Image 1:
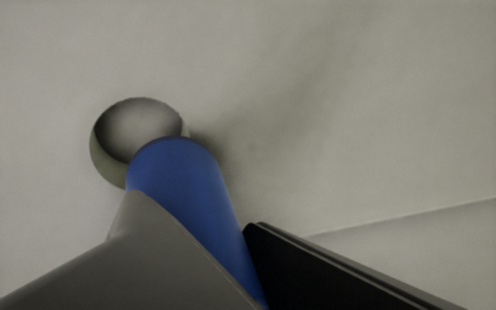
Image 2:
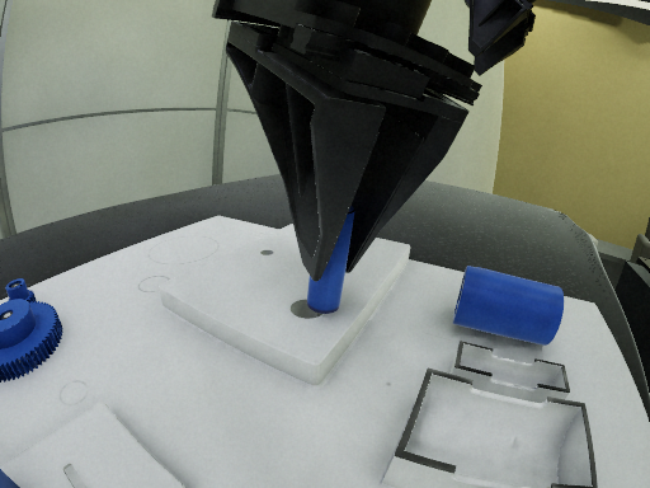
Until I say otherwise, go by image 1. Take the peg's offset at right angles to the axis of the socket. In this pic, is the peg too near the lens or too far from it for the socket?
Too far

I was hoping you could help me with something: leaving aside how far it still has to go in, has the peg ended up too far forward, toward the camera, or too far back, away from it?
back

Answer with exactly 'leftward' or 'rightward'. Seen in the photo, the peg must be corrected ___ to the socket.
leftward

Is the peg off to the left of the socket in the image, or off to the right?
It's off to the right.

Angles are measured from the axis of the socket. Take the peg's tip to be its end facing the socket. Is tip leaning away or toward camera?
toward
